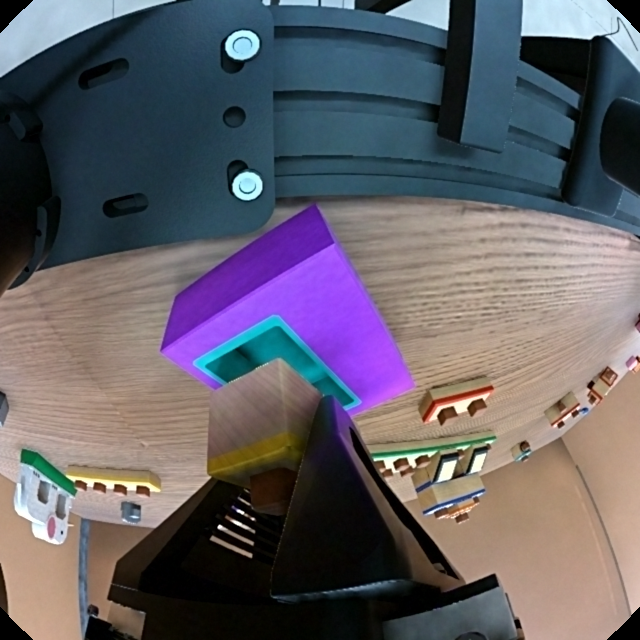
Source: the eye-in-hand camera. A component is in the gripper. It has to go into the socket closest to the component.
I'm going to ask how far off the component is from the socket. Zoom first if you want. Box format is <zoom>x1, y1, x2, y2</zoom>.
<zoom>160, 240, 410, 490</zoom>
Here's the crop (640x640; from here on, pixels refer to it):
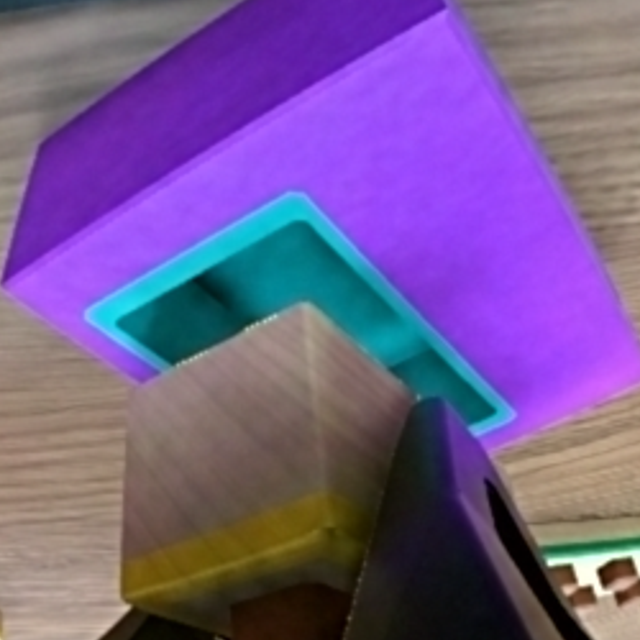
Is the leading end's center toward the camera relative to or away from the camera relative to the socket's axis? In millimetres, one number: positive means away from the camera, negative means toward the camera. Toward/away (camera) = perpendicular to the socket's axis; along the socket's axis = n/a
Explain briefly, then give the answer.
Leading end at [341, 438], socket at [328, 377]
Gap along the axis ≈ 13.5 mm
Pushed straight in, it lands at [331, 369]
Its miss has a component of 7.7 px toward the camera
Scale that way ≈ 3.33 px/mm
Offset = 7.7 / 3.33 = 2.3 mm
So: -2.3
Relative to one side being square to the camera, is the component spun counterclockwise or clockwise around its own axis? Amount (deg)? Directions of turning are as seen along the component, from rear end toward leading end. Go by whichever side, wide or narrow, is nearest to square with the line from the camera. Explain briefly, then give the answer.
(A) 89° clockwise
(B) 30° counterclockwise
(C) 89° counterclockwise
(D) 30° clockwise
Across its leading end, its midline runs from [263, 471] to [428, 400]
Square to the camera, that would run from [243, 449] to [439, 424]
So it's rolled about 30° counterclockwise
So: B
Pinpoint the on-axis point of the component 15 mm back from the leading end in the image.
[353, 523]
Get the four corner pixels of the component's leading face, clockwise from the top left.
[124, 386], [305, 292], [509, 468], [365, 525]
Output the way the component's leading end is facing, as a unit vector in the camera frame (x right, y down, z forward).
[-0.17, -0.66, 0.73]
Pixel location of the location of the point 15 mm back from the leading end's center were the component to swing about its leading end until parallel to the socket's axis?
[354, 523]
